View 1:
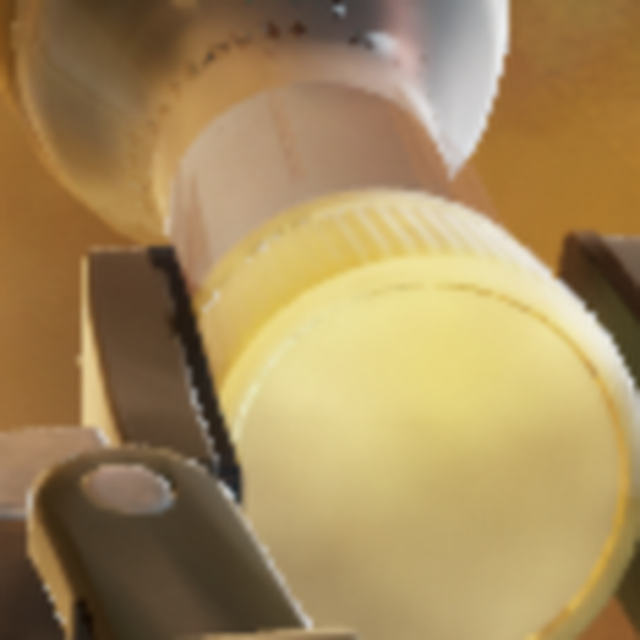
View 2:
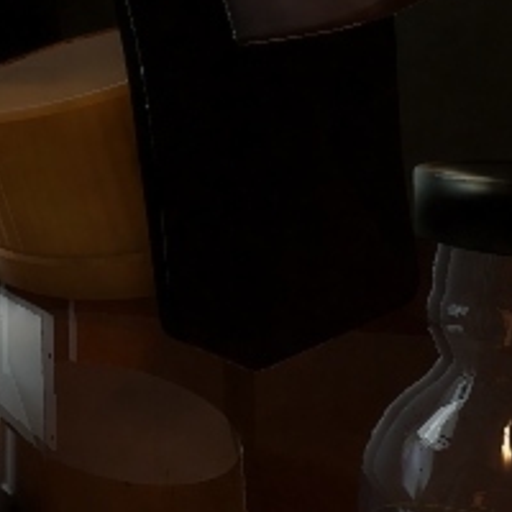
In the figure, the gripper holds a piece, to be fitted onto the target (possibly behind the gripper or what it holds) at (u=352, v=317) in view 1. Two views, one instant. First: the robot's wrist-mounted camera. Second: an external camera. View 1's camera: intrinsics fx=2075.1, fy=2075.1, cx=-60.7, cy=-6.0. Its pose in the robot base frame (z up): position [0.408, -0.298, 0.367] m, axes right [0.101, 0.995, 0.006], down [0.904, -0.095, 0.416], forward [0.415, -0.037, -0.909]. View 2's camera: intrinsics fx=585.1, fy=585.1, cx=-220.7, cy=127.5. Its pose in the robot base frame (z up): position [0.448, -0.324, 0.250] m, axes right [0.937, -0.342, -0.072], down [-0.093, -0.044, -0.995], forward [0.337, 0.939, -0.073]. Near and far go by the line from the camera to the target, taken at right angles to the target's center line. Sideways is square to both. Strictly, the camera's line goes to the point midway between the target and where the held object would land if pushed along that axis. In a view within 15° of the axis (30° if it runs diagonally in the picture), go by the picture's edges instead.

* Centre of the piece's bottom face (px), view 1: (372, 398)
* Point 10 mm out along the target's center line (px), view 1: (376, 390)
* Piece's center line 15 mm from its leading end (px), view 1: (412, 461)
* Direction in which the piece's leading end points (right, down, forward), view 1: [0.02, -0.11, 0.99]
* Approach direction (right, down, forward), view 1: [-0.01, -0.42, 0.91]
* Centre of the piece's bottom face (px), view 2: (119, 219)
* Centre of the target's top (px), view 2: (105, 281)
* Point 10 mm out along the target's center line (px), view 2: (102, 198)
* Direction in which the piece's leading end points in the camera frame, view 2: [0.37, 0.92, 0.17]
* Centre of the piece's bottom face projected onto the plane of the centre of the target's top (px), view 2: (121, 276)
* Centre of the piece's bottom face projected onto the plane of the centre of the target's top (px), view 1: (355, 347)

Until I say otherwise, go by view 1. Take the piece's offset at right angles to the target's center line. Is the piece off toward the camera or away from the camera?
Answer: away from the camera

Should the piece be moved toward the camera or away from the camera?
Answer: toward the camera

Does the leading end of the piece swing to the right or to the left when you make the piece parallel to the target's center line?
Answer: Right

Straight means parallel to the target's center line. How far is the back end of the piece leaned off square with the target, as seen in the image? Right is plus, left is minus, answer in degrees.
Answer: 5°

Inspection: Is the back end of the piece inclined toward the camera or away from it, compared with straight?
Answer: The back end is inclined 18° toward the camera.

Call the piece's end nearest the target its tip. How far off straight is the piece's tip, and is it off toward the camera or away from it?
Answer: 18°, away from the camera
